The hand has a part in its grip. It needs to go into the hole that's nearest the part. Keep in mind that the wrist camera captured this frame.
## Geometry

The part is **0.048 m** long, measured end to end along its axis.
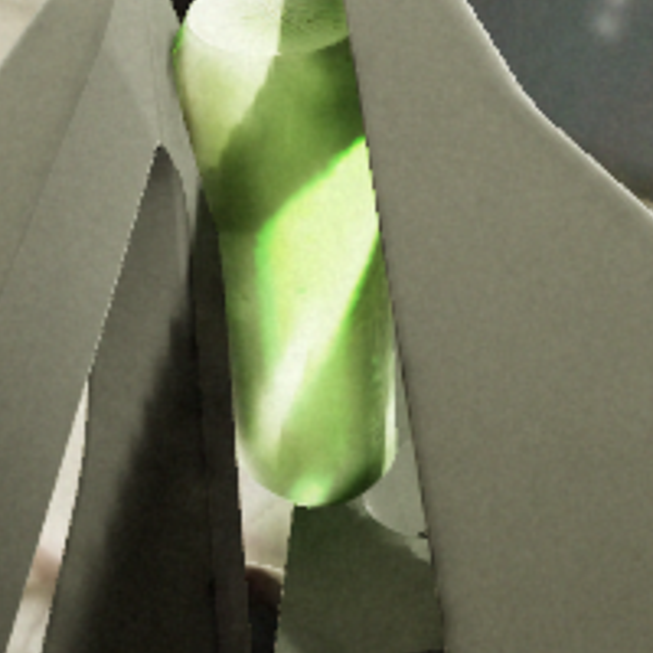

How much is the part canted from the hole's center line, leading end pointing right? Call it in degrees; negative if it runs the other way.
-11

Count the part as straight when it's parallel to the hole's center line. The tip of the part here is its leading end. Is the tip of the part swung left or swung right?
It's swung left.

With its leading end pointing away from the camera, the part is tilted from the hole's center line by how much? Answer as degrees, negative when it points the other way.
14

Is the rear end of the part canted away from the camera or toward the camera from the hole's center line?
toward
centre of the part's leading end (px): (318, 467)
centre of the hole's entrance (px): (451, 480)
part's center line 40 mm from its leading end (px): (287, 106)
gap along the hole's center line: 5.1 mm
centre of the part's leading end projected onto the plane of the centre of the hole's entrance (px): (334, 507)
